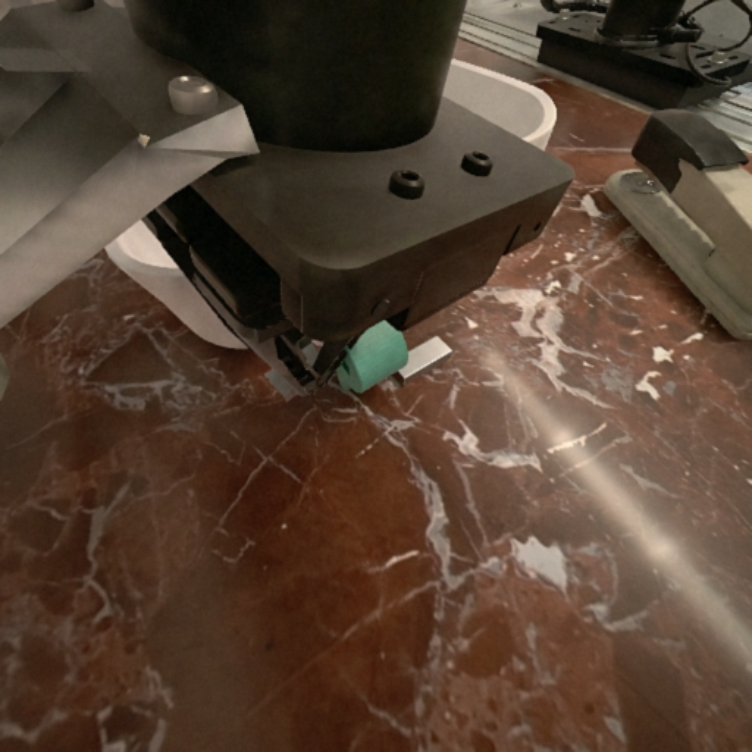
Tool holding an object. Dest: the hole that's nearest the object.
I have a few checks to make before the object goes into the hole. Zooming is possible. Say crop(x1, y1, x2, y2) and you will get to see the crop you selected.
crop(270, 280, 420, 430)
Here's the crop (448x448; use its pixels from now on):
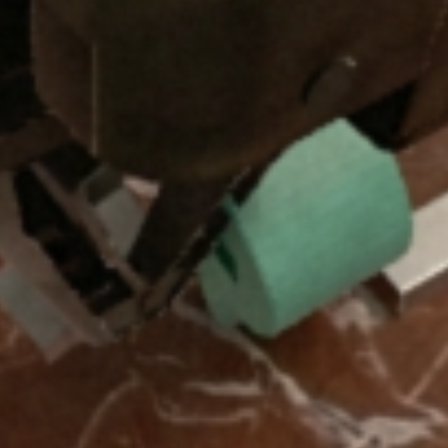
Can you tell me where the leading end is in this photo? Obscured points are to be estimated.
(149, 224)
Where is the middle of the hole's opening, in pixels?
(208, 233)
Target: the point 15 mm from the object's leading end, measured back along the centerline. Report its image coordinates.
(64, 287)
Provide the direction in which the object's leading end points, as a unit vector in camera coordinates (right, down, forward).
[0.73, -0.60, 0.33]
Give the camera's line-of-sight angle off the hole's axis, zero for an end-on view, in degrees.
77.4°
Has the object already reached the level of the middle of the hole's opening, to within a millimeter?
No
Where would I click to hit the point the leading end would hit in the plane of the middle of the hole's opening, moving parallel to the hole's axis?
(186, 204)
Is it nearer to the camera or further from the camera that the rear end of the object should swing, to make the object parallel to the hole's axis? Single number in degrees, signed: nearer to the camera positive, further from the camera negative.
-4.2
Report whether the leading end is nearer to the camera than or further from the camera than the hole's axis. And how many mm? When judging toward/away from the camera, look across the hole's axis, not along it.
Can't tell exactly from this view: probably between 1.0 mm nearer and 12.0 mm further. A closer look or another angle would help.
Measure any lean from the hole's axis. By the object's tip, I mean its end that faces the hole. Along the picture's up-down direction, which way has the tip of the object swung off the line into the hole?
Upward
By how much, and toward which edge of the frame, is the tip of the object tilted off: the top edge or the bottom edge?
7.5° toward the top edge
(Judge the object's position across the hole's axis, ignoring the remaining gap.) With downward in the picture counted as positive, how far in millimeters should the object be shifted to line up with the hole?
+5.2 mm
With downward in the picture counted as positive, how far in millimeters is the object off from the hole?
-5.2 mm
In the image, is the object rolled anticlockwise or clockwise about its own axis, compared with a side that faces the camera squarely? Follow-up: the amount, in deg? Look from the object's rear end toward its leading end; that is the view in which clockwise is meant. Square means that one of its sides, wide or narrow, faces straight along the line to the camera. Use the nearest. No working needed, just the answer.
Anticlockwise, 21.6°
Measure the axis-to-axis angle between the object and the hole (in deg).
8.6°
